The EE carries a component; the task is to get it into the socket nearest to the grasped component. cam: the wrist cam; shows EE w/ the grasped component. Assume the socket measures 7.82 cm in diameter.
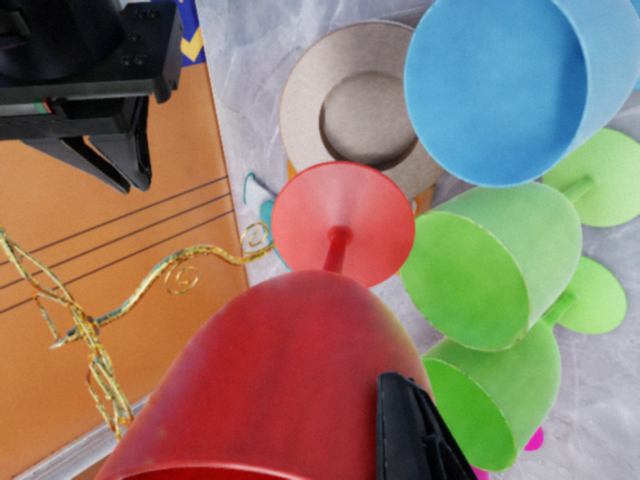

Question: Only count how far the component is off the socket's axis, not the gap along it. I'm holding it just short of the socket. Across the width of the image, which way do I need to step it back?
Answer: To the right.

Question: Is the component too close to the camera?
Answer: No.
